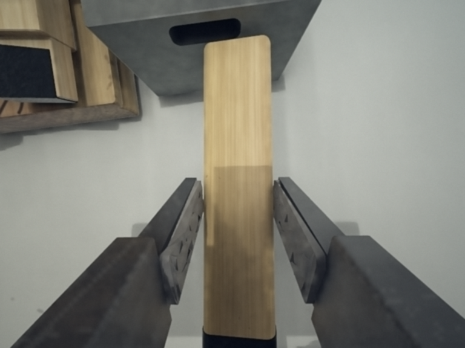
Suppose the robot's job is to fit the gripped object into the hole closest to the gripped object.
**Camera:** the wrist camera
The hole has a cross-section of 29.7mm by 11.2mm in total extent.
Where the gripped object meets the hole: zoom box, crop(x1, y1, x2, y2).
crop(60, 0, 350, 290)
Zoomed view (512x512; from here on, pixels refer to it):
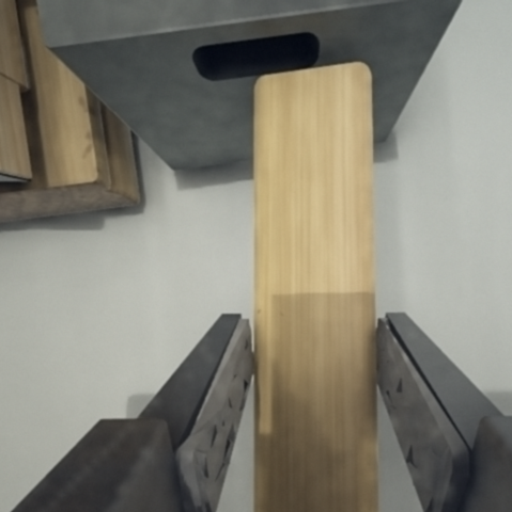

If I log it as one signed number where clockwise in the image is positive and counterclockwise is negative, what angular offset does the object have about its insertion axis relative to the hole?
-9.8°

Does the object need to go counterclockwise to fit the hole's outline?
No

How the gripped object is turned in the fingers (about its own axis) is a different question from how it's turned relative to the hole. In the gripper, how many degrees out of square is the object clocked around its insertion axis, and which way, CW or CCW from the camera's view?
9.5° CCW

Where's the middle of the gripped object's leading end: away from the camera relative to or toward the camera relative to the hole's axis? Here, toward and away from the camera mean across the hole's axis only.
away

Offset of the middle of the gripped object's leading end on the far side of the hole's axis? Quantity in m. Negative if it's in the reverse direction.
0.0030

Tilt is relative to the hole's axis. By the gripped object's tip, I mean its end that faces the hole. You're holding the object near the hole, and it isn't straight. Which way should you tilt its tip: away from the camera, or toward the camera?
toward

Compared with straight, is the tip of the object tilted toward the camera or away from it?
The tip is tilted 5.0° away from the camera.

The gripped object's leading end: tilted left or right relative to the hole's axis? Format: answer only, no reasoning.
right

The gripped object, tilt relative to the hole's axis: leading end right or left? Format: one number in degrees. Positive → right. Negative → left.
7.2

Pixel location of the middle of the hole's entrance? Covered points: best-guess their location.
[257, 58]

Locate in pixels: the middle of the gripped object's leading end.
[312, 81]

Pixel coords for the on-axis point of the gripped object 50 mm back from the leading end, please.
[313, 283]

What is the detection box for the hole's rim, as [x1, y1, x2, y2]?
[193, 32, 319, 80]

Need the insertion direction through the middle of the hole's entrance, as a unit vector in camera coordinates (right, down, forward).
[-0.14, -0.99, -0.03]

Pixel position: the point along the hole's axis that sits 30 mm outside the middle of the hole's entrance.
[274, 184]

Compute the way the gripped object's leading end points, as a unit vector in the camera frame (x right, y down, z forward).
[-0.01, -1.00, 0.05]

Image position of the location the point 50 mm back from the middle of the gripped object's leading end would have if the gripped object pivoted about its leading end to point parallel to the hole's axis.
[338, 282]

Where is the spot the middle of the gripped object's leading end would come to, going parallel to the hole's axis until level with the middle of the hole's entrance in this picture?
[309, 59]
